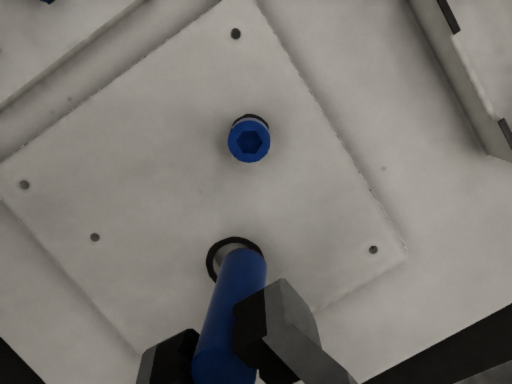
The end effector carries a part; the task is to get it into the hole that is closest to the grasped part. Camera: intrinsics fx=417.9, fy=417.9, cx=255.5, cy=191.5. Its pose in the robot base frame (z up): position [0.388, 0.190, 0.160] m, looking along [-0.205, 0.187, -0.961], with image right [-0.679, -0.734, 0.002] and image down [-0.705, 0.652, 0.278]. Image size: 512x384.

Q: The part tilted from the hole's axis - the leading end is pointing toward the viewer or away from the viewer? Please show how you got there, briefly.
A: If it were straight, the part would be seen about 26° from end-on
It's seen about 31° from end-on
Its tail end leans 31 - 26 = 5° away from the viewer, so its leading end points toward the viewer
=> Toward

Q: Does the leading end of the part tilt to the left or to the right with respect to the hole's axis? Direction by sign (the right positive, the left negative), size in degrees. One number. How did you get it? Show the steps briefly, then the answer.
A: Leading end at (244, 267)
30 mm back along its center line: (232, 321)
If it were straight, that would be at (241, 315)
The difference has a component of 8.6 px to the left
At about 3.54 px/mm, that's 8.6 / 3.54 = 2.4 mm
Its tail end leans asin(2.4 / 30) = 5° that way, so its leading end points to the right
=> 5

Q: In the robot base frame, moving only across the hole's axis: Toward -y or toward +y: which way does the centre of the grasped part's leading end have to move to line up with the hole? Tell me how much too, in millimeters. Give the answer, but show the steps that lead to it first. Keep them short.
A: Move to the right ≈ -3.2 mm, along [-0.74, -0.68, 0.00]
Move away from the viewer ≈ 3.4 mm, along [-0.68, 0.74, 0.00]
y: -3.2 × -0.68 + 3.4 × 0.74 = 4.7 mm
=> 4.7 mm +y

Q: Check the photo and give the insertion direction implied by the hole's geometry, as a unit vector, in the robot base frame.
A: [0.00, 0.00, -1.00]

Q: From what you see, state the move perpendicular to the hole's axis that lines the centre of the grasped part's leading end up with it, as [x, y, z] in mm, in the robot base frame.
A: [0.1, 4.7, 0.0]

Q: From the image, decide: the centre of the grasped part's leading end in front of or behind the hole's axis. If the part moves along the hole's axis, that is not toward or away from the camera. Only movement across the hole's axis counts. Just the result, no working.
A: In front

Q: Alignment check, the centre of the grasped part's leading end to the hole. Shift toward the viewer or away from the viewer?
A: Away

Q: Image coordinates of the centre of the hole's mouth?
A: (235, 264)

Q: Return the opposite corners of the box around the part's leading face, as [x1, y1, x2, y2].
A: [221, 247, 267, 287]

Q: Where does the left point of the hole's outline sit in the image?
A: (212, 262)

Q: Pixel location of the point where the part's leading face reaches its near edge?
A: (246, 247)

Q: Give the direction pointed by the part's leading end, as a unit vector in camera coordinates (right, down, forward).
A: [0.08, -0.34, 0.94]

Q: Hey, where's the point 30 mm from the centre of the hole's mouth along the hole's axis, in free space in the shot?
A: (231, 307)

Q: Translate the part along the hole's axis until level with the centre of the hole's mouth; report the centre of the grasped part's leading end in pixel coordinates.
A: (245, 256)
